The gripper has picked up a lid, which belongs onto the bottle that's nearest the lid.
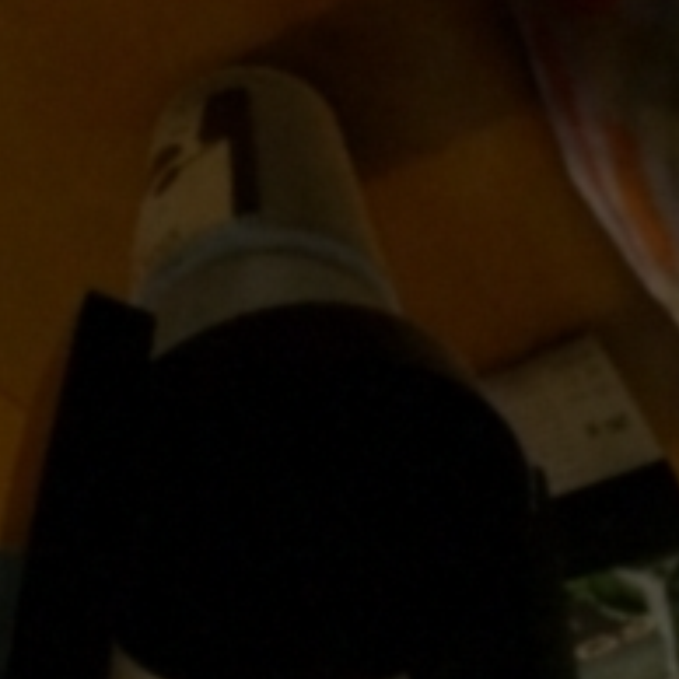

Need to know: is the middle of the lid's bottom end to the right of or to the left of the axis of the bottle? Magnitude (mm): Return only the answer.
right, 1.9 mm
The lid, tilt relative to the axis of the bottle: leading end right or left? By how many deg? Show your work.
Leading end at (296, 491)
10 mm back along its center line: (318, 554)
If it were straight, that would be at (306, 566)
The difference has a component of 12.6 px right
At about 10.12 px/mm, that's 12.6 / 10.12 = 1.2 mm
Its rear end leans asin(1.2 / 10) = 7° that way, so its leading end points left
=> left, 7 degrees
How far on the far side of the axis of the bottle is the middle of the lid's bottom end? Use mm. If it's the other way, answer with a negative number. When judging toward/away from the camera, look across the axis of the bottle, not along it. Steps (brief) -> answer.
Leading end at (296, 491), bottle at (265, 360)
Gap along the axis ≈ 35.0 mm
Pushed straight on, it lands at (272, 301)
Its miss has a component of 57.7 px to the near side
Scale that way ≈ 5.44 px/mm
Offset = 57.7 / 5.44 = 10.6 mm
=> -10.6
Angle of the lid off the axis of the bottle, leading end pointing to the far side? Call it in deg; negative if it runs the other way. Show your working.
If it were straight, the lid would be seen about 50° from end-on
It's seen about 41° from end-on
Its rear end leans 50 - 41 = 9° to the near side, so its leading end points to the far side
=> 9
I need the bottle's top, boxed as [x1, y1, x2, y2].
[122, 236, 405, 458]
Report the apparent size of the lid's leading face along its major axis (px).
415 px
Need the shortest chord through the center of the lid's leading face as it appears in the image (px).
319 px
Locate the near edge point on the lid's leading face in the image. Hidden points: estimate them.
(271, 303)
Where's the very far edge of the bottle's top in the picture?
(277, 456)
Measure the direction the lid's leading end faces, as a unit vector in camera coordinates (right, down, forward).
[-0.25, -0.56, 0.79]
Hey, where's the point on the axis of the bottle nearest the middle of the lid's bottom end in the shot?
(286, 550)
